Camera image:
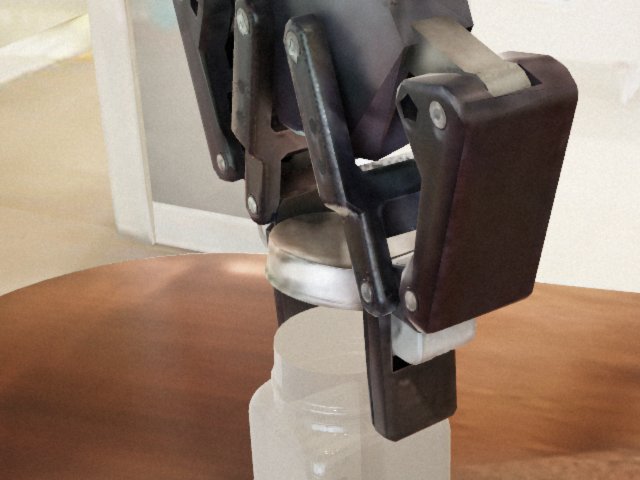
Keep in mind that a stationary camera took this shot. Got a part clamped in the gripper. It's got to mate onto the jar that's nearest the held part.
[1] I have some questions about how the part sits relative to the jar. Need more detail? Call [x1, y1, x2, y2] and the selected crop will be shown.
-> [180, 120, 520, 460]
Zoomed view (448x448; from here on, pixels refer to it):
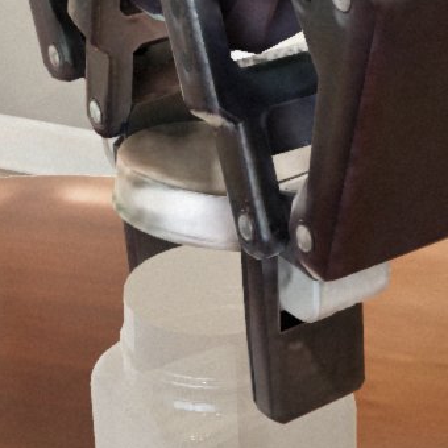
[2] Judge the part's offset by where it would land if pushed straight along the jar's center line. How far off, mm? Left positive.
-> -3.0 mm
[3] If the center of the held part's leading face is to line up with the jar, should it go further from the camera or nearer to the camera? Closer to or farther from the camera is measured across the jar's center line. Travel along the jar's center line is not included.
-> nearer
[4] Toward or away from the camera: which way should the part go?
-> Toward the camera
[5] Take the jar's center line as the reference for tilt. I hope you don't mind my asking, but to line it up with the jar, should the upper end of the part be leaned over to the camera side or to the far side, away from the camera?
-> Camera side
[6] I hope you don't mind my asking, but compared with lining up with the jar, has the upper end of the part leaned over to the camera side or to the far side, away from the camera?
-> Far side
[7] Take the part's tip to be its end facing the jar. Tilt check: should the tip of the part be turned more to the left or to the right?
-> right
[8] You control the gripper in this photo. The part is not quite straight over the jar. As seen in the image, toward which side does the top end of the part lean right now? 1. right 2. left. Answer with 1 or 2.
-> 1
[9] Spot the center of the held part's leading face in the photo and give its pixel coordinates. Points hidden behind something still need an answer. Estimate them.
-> [228, 207]
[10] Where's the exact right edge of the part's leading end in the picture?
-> [345, 214]
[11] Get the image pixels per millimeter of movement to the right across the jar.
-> 5.1
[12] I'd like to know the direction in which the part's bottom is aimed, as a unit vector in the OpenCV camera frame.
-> [-0.06, 0.94, 0.34]
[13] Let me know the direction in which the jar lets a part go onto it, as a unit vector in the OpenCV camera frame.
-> [0.05, 0.90, 0.44]
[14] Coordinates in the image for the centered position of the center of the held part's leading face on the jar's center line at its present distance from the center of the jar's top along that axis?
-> [213, 217]
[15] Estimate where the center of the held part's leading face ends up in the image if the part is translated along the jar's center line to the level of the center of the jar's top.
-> [231, 274]
